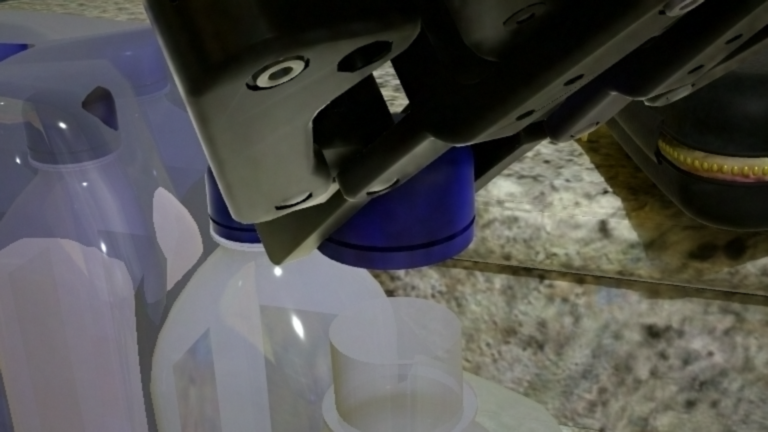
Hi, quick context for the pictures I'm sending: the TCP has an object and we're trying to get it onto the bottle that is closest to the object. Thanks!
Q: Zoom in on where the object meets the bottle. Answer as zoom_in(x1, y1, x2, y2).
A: zoom_in(210, 80, 510, 380)
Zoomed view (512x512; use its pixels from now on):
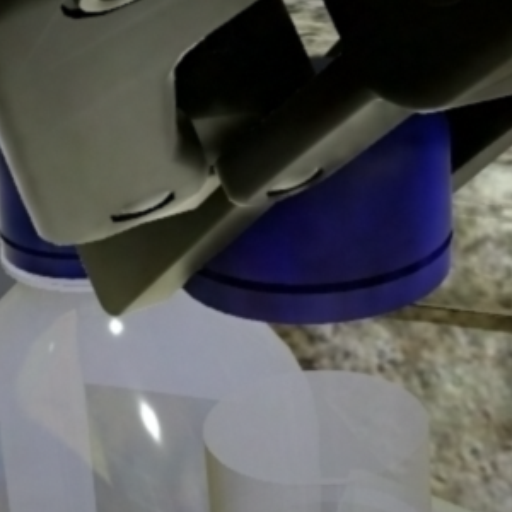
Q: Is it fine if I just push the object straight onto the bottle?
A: Yes. It's lined up and straight, so slide it straight on.
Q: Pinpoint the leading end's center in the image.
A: [312, 261]
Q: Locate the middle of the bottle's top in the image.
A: [315, 423]
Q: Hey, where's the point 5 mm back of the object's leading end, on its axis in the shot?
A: [311, 220]
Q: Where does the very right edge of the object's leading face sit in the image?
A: [452, 256]
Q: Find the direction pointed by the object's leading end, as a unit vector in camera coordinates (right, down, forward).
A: [0.03, 0.91, 0.42]
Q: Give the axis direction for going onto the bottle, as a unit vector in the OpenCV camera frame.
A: [0.04, 0.91, 0.41]
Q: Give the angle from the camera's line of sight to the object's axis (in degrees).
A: 64°
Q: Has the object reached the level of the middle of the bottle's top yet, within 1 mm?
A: no
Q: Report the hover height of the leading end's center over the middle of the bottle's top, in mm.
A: 21 mm
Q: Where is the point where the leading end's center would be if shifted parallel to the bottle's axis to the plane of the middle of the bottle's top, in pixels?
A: [319, 423]
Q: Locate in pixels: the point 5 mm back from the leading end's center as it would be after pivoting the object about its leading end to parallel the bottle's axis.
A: [311, 219]
